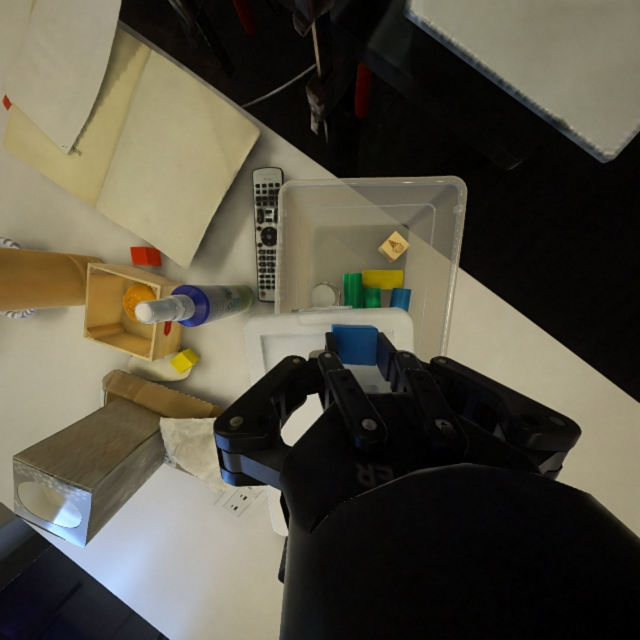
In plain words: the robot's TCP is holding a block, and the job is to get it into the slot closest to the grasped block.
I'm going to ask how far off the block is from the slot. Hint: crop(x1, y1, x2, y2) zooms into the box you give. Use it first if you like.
crop(280, 290, 410, 420)
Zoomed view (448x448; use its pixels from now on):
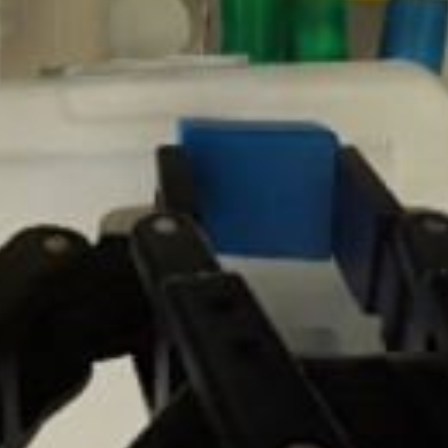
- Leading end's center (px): (247, 247)
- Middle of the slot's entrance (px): (272, 345)
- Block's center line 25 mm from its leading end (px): (252, 144)
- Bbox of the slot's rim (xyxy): [188, 326, 362, 367]
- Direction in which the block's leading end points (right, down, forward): [-0.02, 0.99, 0.14]
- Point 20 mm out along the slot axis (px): (276, 265)
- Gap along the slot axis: 22 mm
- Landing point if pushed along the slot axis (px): (244, 332)

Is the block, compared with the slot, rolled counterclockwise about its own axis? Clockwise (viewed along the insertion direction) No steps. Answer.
No

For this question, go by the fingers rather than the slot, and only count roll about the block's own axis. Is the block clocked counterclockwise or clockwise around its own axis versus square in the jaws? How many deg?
Clockwise, 7°

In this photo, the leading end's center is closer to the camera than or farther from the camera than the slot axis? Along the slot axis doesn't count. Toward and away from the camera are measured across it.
Farther

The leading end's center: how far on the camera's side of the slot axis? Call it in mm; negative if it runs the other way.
-5

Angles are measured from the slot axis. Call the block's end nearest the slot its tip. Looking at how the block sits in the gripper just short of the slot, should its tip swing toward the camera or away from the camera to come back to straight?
Its tip should swing 2° away from the camera.
